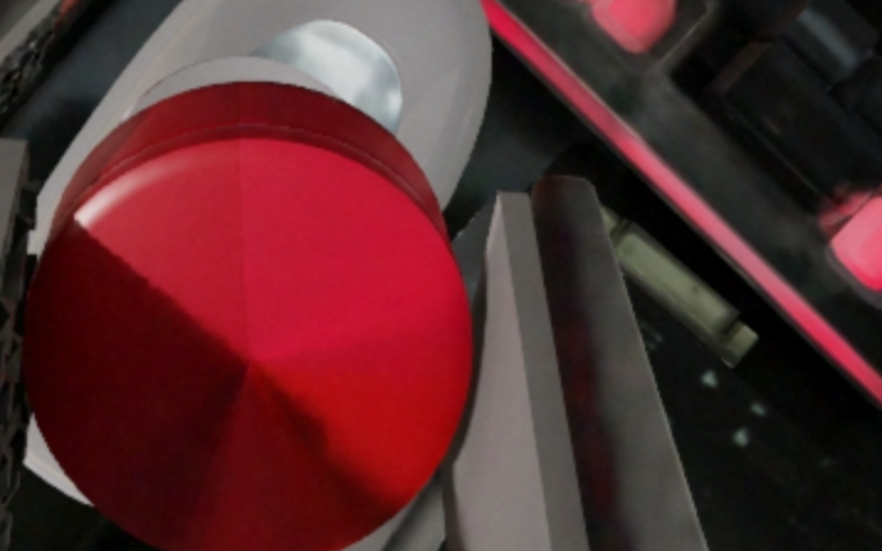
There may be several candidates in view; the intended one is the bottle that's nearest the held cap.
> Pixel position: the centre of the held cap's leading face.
(250, 282)

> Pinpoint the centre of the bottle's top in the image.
(242, 194)

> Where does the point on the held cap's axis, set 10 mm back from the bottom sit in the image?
(250, 324)

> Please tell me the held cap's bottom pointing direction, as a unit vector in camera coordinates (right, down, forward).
[-0.05, -0.27, 0.96]

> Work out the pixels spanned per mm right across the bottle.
11.1

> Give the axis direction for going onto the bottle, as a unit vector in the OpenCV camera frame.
[-0.06, 0.01, 1.00]

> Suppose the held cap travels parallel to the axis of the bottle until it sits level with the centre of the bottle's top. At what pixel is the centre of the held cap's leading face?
(246, 276)

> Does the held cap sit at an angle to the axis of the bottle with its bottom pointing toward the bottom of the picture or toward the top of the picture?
up

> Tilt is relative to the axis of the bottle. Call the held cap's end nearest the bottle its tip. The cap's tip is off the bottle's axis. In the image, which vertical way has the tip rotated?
Up

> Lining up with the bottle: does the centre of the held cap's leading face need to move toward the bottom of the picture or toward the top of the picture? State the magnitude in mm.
up, 7.4 mm
